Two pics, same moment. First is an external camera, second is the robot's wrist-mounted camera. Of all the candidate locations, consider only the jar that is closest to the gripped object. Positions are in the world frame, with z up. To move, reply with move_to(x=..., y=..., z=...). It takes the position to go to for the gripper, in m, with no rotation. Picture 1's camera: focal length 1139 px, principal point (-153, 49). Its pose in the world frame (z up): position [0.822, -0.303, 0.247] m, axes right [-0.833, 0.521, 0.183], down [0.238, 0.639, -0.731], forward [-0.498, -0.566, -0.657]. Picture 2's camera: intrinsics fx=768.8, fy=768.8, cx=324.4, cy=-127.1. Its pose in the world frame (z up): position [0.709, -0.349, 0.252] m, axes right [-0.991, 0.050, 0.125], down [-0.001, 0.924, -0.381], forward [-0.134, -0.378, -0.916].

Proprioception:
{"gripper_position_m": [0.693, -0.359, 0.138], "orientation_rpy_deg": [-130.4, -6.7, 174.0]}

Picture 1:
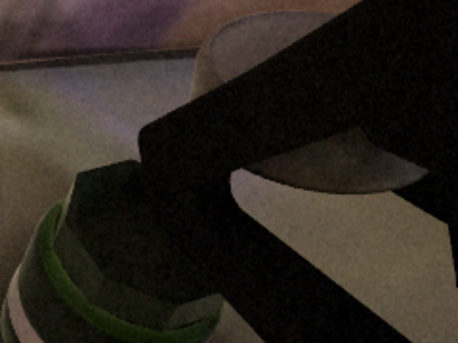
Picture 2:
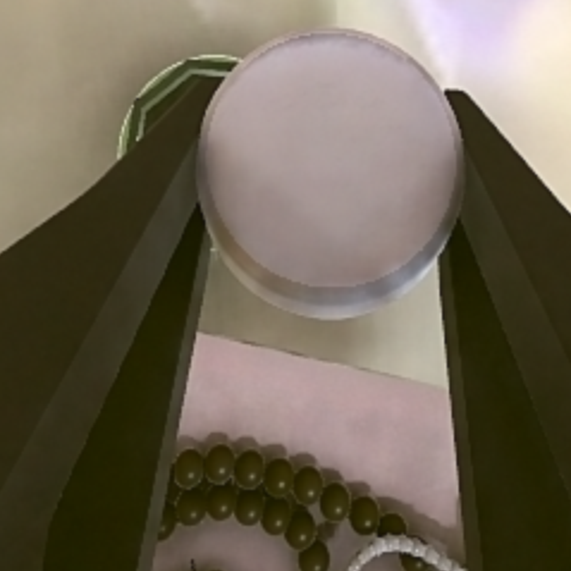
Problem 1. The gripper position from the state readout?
[0.693, -0.359, 0.138]
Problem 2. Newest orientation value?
[-130.4, -6.7, 174.0]
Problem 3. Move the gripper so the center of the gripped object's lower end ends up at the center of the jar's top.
move_to(x=0.708, y=-0.364, z=0.117)
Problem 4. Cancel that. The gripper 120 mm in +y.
move_to(x=0.693, y=-0.239, z=0.138)
